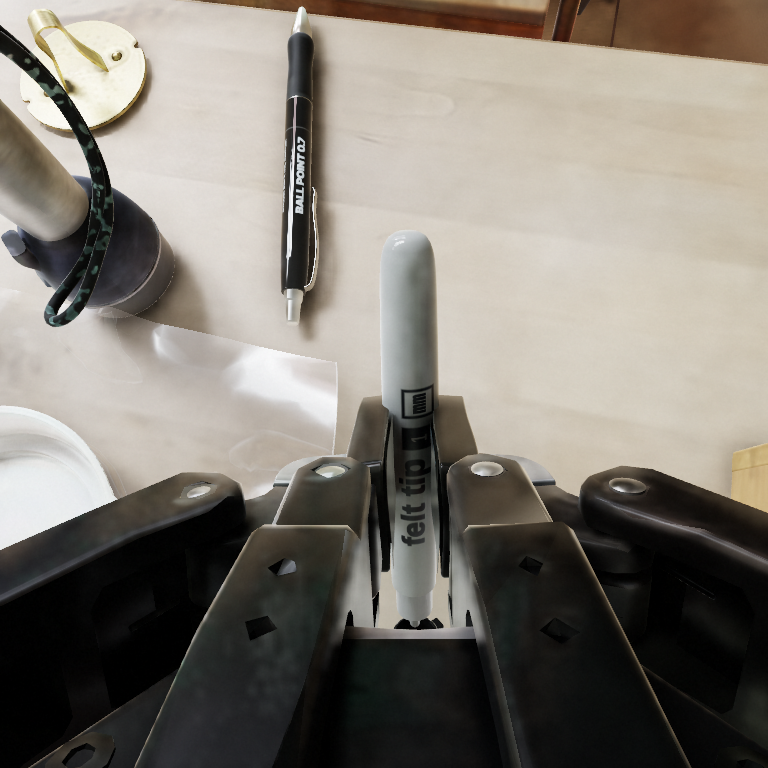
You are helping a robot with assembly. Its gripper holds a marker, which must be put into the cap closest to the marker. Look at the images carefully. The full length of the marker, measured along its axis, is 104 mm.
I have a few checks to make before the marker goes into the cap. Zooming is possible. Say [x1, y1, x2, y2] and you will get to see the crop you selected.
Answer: [350, 530, 520, 700]
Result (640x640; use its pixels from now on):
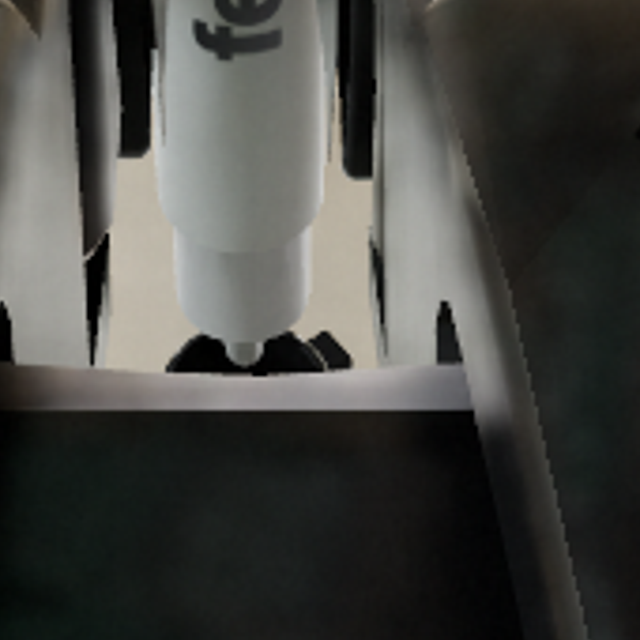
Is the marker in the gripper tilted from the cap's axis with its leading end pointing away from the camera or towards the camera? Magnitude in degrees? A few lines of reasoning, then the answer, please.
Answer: Leading end at (244, 358)
30 mm back along its center line: (238, 41)
If it were straight, that would be at (241, 41)
The difference has a component of 0.1 px away from the camera
At about 11.37 px/mm, that's 0.1 / 11.37 = 0.0 mm
Its rear end leans asin(0.0 / 30) = 0° that way
So: 0°
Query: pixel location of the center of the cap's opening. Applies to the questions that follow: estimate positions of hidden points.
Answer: (247, 388)
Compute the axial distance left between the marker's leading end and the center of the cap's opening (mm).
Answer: 3.2
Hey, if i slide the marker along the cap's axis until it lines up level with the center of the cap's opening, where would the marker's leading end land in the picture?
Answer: (244, 388)
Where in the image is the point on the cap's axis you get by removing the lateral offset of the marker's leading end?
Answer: (247, 357)
